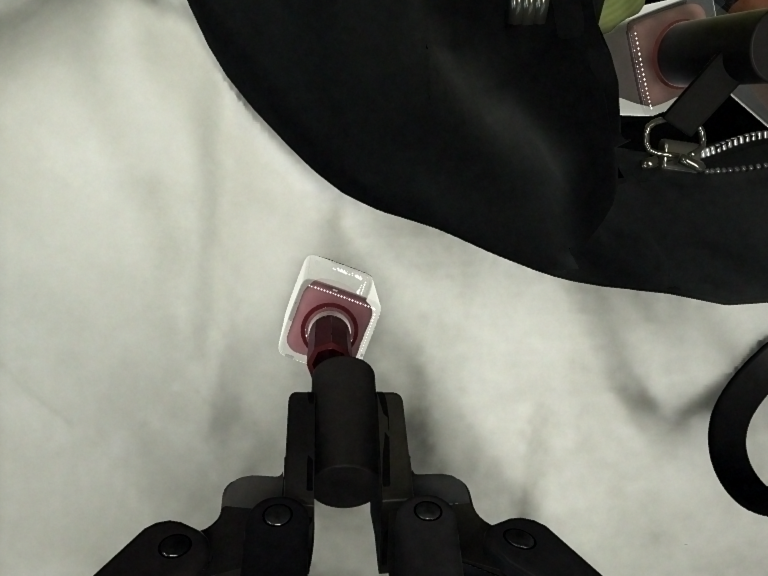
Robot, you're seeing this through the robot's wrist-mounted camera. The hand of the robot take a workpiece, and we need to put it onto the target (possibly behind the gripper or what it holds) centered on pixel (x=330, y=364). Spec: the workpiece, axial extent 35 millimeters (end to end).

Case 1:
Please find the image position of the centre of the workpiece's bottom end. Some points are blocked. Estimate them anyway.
[343, 377]

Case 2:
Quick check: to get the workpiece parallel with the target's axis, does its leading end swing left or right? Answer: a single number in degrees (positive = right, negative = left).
-1

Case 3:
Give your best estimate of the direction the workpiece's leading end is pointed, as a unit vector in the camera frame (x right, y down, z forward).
[-0.06, -0.64, 0.77]

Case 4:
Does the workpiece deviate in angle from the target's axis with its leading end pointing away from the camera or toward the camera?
toward

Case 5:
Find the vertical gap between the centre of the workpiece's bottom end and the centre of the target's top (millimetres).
4 mm

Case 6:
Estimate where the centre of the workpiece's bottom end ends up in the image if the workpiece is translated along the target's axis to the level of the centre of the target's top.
[343, 371]

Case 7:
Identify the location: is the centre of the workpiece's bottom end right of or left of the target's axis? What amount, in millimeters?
right, 3 mm

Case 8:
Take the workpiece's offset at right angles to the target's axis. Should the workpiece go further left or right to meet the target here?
left

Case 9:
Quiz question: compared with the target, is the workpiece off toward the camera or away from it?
Away from it
